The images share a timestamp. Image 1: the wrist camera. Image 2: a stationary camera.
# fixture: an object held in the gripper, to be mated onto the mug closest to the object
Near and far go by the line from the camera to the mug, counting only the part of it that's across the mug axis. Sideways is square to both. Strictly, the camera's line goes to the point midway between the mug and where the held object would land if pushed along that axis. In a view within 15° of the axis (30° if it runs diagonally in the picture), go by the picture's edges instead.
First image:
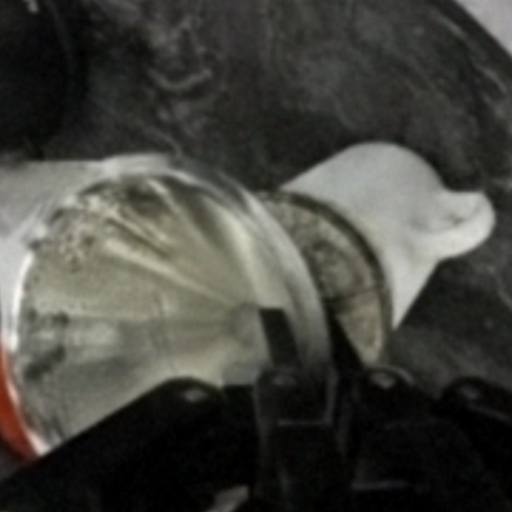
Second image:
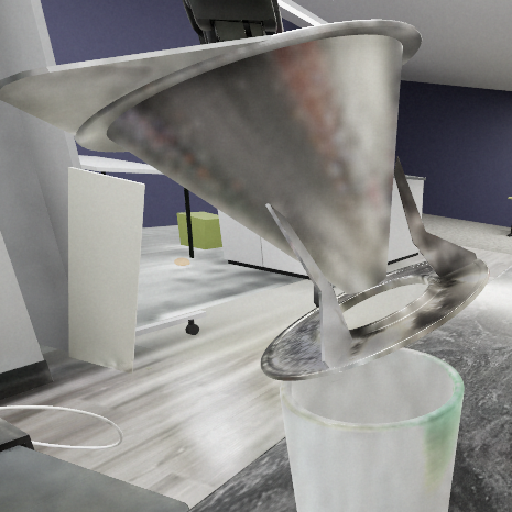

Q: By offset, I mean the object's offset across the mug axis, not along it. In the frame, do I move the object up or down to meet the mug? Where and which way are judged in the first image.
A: down

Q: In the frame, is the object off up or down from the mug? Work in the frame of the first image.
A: up

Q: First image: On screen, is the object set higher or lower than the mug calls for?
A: higher

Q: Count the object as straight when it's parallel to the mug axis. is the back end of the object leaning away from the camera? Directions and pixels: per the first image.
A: no

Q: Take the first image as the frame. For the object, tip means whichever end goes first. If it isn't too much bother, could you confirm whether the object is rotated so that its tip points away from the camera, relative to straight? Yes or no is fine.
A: Yes

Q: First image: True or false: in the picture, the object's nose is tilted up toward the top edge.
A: False

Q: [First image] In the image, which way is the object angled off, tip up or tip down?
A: Tip down

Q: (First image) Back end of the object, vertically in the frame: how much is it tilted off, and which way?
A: 11°, up
